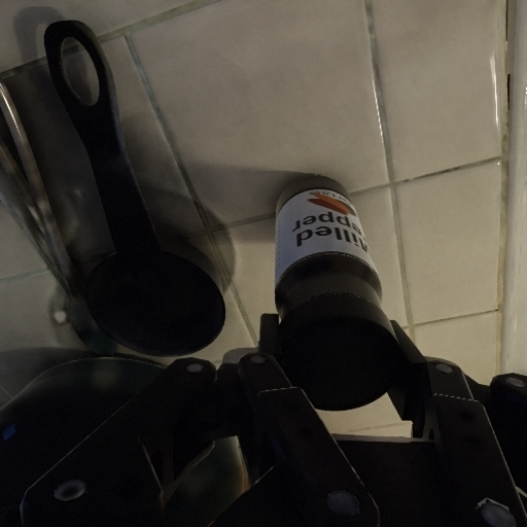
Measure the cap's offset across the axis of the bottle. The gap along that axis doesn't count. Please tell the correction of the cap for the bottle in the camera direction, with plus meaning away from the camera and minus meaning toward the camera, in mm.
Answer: -2.5 mm

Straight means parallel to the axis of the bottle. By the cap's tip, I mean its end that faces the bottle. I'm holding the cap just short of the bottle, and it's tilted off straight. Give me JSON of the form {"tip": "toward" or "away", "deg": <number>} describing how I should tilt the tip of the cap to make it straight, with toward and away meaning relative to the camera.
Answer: {"tip": "toward", "deg": 4.0}
